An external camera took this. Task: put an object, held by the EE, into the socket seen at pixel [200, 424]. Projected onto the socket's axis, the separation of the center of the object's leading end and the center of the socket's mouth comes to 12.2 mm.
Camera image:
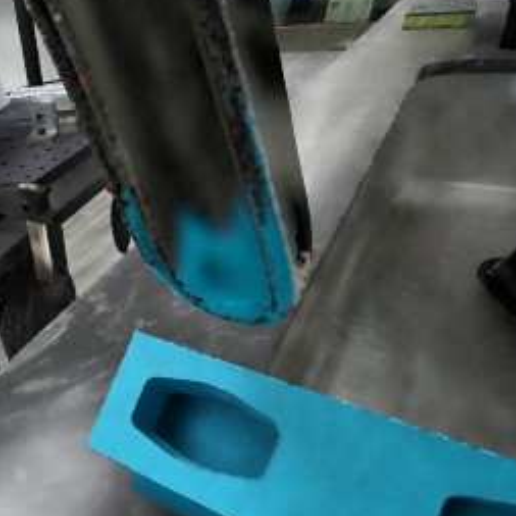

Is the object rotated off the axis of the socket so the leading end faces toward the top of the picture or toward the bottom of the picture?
Up
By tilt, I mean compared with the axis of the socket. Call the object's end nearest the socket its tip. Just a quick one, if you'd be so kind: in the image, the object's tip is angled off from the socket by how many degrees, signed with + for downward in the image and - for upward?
-3°
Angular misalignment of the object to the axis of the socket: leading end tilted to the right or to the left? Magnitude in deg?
0 degrees
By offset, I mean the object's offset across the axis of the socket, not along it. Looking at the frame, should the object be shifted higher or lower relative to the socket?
Lower
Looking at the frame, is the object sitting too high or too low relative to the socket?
Too high
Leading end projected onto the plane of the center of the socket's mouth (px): [243, 326]
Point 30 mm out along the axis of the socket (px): [157, 396]
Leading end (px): [236, 302]
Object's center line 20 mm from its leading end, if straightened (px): [219, 244]
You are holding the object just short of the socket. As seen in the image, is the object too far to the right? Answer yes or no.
Yes
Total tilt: 3 degrees
